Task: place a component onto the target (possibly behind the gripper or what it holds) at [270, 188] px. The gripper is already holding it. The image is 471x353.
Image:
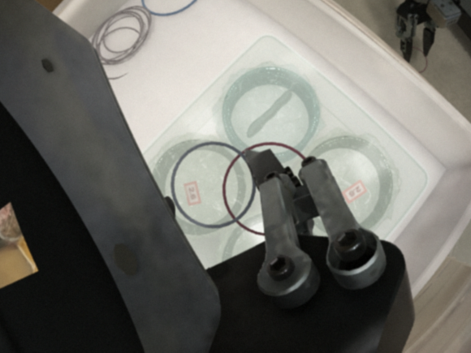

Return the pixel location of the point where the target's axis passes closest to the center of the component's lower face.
(270, 187)

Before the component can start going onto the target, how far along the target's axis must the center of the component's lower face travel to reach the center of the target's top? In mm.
Can't tell exactly from nearly end-on: about 0 to 11 mm. A look from the side would settle it.

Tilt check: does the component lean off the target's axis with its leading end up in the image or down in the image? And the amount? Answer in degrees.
Can't tell exactly from this view: probably between 17° up and 46° down. A closer look or another angle would help.

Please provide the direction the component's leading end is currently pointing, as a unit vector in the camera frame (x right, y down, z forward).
[0.19, 0.24, 0.95]

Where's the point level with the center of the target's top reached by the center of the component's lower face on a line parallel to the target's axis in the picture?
(213, 185)

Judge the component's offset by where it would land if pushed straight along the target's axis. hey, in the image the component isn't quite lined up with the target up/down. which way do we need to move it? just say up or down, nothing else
down

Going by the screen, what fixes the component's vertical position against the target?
Bring it lower

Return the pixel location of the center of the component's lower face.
(212, 184)

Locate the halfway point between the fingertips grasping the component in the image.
(208, 177)
